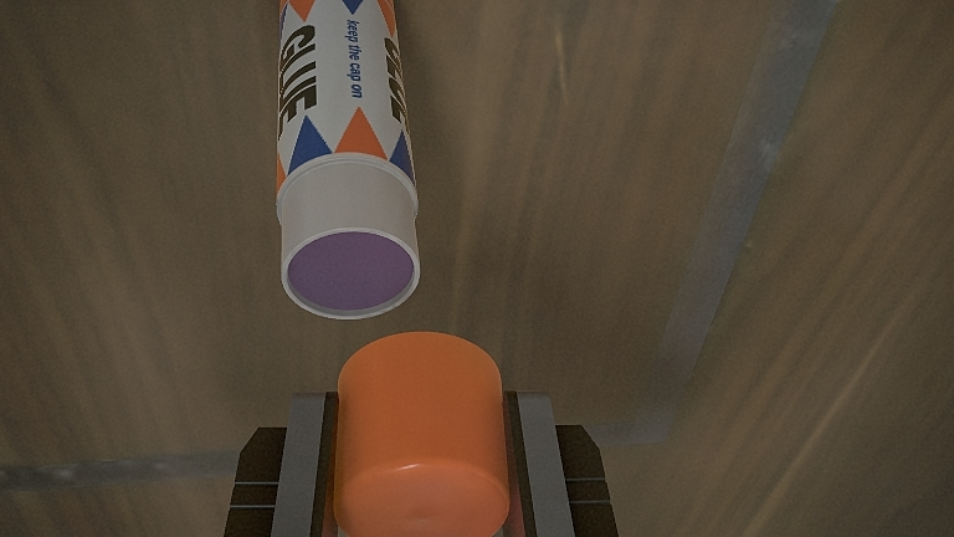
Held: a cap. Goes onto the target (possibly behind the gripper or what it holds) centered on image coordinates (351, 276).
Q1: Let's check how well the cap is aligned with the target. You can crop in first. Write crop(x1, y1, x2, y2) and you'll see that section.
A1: crop(170, 50, 630, 510)
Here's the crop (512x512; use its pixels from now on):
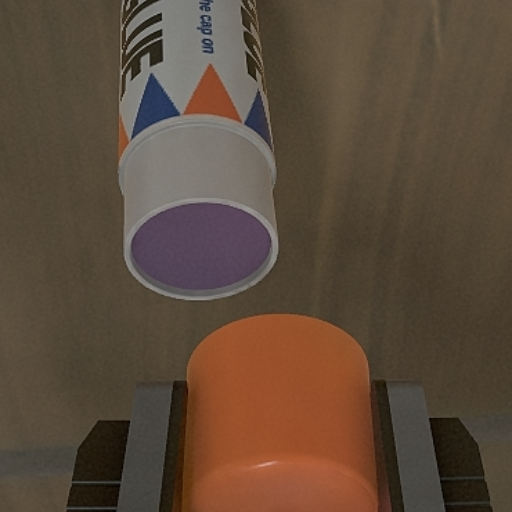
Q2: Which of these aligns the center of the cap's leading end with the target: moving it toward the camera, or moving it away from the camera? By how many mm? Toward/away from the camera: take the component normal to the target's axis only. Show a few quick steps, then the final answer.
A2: Leading end at (278, 374), target at (202, 252)
Gap along the axis ≈ 23.0 mm
Pushed straight on, it lands at (265, 259)
Its miss has a component of 11.7 px away from the camera
Scale that way ≈ 4.04 px/mm
Offset = 11.7 / 4.04 = 2.9 mm
Final answer: Toward, 2.9 mm
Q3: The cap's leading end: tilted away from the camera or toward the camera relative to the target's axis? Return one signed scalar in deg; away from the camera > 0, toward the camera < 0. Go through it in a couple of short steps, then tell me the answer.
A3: If it were straight, the cap would be seen about 55° from end-on
It's seen about 51° from end-on
Its back end leans 55 - 51 = 4° toward the camera, so its leading end points away from the camera
Final answer: 4
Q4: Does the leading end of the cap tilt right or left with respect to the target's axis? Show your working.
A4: Leading end at (278, 374)
20 mm back along its center line: (280, 488)
If it were straight, that would be at (291, 494)
The difference has a component of 10.4 px left
At about 7.32 px/mm, that's 10.4 / 7.32 = 1.4 mm
Its back end leans asin(1.4 / 20) = 4° that way, so its leading end points right
Final answer: Right
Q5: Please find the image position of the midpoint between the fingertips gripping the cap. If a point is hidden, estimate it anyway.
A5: (279, 457)
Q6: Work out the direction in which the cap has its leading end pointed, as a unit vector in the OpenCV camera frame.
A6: [-0.06, -0.69, 0.72]
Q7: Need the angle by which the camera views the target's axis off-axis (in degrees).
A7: 48°
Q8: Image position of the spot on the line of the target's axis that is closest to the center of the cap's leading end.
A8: (208, 369)
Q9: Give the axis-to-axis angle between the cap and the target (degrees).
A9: 6°
